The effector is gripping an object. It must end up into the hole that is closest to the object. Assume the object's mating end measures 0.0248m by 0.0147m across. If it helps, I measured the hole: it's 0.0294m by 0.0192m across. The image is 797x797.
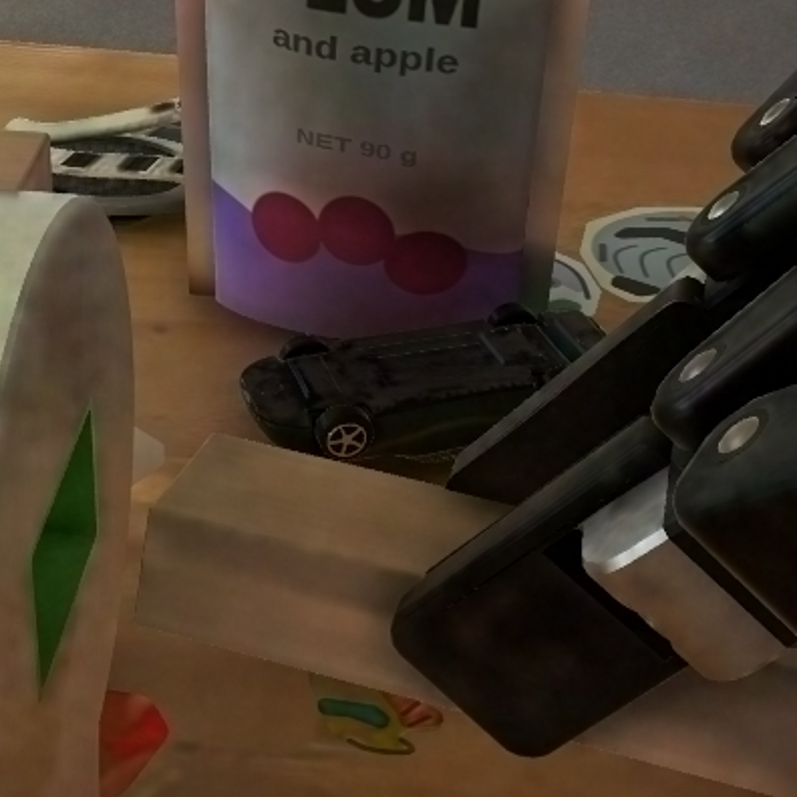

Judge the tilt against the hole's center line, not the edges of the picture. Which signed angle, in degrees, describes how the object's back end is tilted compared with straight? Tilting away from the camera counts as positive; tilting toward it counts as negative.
-4.0°
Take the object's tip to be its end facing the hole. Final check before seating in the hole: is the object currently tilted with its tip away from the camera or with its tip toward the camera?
It is tilted with its tip 4.0° away from the camera.
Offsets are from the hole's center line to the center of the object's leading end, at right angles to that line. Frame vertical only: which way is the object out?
Toward the top
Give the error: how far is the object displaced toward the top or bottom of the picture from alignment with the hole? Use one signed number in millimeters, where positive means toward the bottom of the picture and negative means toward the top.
-4 mm
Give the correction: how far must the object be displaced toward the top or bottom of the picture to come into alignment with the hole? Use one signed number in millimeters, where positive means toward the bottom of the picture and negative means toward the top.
+4 mm
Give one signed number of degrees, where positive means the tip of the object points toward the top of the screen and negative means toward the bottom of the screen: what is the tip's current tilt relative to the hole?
8.6
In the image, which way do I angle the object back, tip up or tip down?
Tip down
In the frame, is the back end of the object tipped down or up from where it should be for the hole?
down
